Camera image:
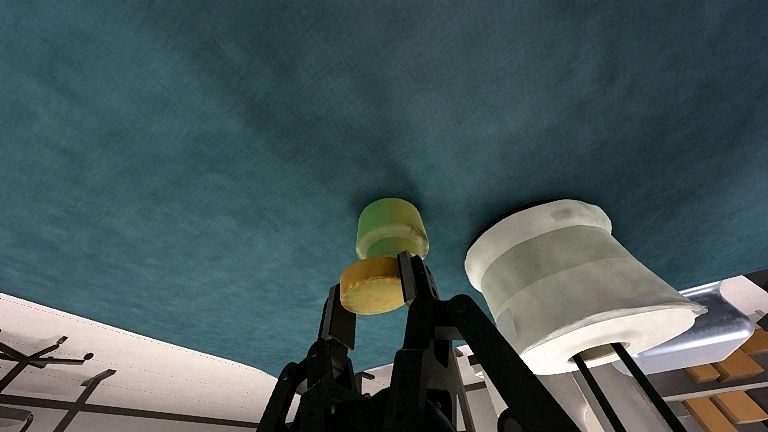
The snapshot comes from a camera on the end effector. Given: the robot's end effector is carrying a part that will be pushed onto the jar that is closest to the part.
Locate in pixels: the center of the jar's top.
(394, 269)

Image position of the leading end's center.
(375, 277)

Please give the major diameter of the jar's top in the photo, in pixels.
57

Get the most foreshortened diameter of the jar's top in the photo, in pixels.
34

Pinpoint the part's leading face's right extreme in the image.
(409, 271)

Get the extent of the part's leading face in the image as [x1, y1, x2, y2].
[339, 256, 409, 295]

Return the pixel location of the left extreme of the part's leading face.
(340, 283)

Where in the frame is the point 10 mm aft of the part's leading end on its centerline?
(377, 291)

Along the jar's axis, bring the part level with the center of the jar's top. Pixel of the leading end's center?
(374, 263)

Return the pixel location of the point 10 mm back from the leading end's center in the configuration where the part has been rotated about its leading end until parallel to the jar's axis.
(375, 290)

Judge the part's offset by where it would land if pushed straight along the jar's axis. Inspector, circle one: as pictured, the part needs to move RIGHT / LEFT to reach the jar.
Right

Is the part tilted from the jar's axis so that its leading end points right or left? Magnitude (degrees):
6.4° left

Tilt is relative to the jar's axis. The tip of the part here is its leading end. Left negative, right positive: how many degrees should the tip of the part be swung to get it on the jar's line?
6.4°

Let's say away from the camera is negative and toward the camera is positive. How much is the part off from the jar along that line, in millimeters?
+8 mm

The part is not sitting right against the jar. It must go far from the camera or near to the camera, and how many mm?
Far from the camera, by 8 mm.

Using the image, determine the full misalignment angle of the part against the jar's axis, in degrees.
7.1
